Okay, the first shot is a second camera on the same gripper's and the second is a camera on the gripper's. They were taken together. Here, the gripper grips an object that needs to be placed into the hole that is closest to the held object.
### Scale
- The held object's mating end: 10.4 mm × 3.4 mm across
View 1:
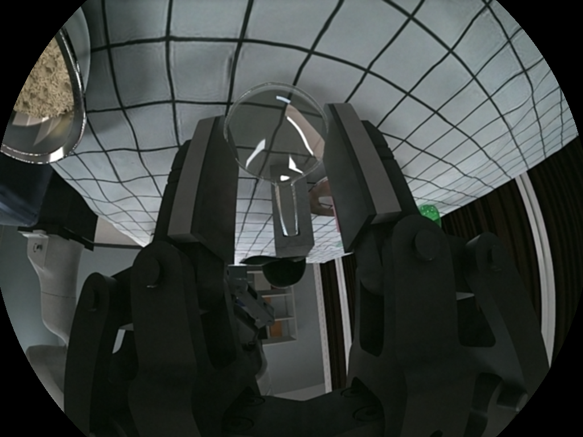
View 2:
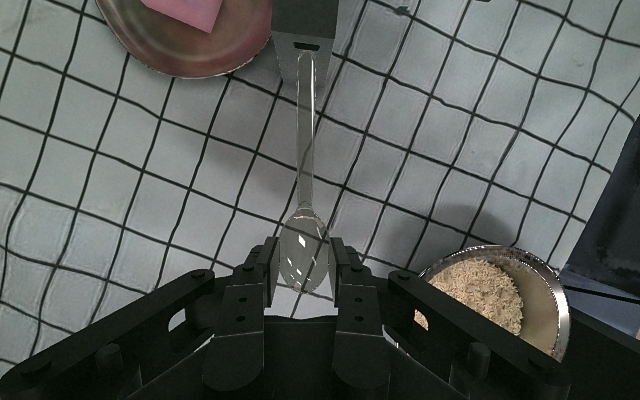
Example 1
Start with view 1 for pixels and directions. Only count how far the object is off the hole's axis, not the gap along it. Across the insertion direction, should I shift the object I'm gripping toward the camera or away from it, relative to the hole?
I should shift it away from the camera.
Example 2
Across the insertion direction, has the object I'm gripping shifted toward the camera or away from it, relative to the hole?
It has shifted toward the camera.
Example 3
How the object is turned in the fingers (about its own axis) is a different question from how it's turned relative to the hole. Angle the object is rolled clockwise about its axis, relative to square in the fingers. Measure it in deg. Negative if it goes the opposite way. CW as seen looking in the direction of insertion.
1
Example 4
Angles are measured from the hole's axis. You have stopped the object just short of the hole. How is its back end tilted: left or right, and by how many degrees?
Left, 5°
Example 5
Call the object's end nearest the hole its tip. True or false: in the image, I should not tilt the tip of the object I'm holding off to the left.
False
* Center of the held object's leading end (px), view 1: (291, 234)
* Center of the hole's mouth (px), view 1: (291, 231)
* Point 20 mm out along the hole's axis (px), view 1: (292, 224)
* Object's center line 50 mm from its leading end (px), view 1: (288, 210)
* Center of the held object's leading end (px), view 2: (306, 50)
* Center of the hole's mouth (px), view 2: (306, 46)
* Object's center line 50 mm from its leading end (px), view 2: (305, 145)
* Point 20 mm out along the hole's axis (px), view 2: (302, 84)
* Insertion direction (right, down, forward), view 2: [0.10, -0.99, -0.09]
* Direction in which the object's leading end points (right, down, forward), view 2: [0.02, -0.99, -0.11]
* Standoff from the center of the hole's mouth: 3.4 mm
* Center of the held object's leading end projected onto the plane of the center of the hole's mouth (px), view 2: (307, 44)
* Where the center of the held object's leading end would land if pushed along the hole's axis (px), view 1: (291, 235)
